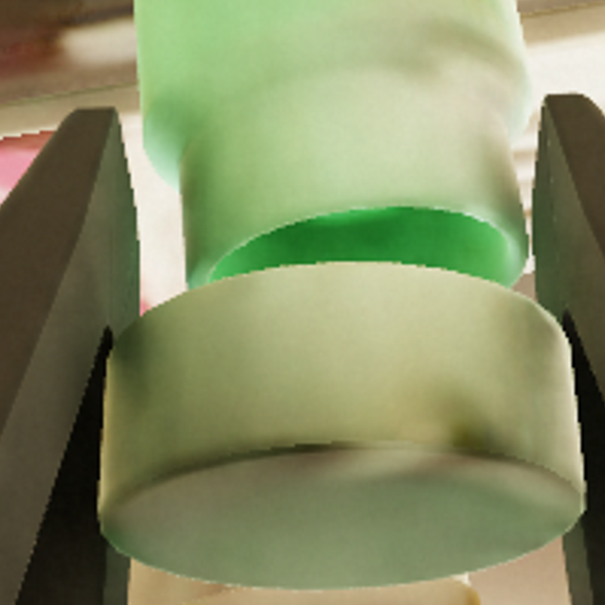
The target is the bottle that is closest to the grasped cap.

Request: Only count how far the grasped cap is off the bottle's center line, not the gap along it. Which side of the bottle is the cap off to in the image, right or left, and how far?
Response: Left, 2 mm
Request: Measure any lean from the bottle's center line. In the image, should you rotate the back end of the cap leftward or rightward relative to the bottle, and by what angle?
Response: Rightward, 4.9°
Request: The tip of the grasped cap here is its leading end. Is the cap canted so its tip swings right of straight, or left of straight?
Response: Right
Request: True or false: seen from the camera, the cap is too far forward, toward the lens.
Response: True
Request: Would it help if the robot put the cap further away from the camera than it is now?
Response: Yes
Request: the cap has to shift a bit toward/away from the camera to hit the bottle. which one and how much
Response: away, 8 mm
